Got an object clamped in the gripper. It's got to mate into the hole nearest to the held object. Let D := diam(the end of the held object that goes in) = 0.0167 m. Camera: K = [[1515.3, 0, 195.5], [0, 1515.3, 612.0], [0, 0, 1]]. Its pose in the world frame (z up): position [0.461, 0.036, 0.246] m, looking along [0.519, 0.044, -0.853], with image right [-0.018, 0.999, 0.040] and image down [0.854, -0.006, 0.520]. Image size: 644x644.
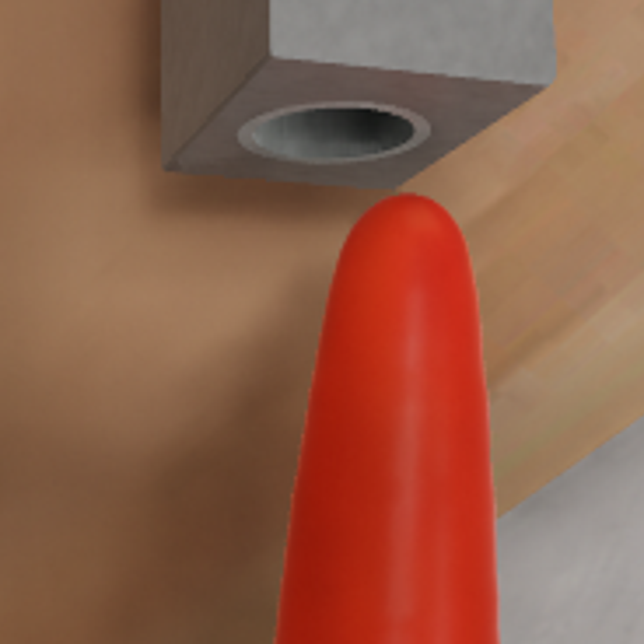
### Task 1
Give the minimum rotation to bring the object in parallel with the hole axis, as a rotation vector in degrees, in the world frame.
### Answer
[0, -11, 0]
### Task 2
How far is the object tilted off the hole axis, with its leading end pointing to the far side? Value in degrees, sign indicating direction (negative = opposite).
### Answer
-11.3
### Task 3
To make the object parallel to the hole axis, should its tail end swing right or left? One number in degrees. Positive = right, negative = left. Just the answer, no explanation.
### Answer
1.3
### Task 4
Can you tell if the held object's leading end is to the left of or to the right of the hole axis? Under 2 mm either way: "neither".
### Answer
Right
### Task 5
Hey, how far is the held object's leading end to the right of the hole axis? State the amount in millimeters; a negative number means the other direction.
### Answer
8
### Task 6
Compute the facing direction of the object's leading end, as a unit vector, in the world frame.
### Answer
[-0.94, -0.01, -0.35]
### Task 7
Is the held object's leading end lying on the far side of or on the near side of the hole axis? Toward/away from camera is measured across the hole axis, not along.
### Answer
Near side
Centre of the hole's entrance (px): (333, 134)
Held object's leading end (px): (406, 193)
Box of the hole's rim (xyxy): [253, 107, 414, 158]
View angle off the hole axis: 72.4 degrees
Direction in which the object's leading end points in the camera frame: [-0.01, -0.98, -0.19]
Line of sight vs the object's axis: 85.7 degrees
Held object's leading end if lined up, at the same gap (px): (334, 206)
